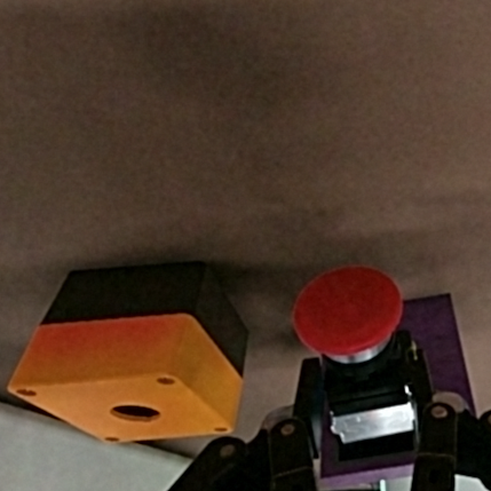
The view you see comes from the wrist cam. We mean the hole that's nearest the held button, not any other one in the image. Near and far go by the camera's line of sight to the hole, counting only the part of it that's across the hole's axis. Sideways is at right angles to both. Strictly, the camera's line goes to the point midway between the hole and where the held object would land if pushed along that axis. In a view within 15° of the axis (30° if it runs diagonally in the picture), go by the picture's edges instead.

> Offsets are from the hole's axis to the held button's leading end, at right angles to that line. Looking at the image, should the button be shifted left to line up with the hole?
Yes

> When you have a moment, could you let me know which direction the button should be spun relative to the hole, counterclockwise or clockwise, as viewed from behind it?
Clockwise

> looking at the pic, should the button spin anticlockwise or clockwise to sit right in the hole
clockwise

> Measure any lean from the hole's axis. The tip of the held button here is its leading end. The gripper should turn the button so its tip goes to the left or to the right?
So the tip goes to the right.

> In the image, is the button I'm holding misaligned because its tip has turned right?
No

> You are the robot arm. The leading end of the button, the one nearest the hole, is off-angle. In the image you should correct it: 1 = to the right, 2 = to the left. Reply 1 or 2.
1

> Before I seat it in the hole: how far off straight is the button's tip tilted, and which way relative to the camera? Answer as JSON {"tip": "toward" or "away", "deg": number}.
{"tip": "toward", "deg": 5.5}

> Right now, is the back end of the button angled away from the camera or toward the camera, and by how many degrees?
Away from the camera, 5.5 degrees

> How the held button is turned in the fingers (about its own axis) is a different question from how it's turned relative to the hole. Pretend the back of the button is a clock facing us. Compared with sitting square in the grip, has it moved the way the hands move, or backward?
It has moved backward, 3.2°.
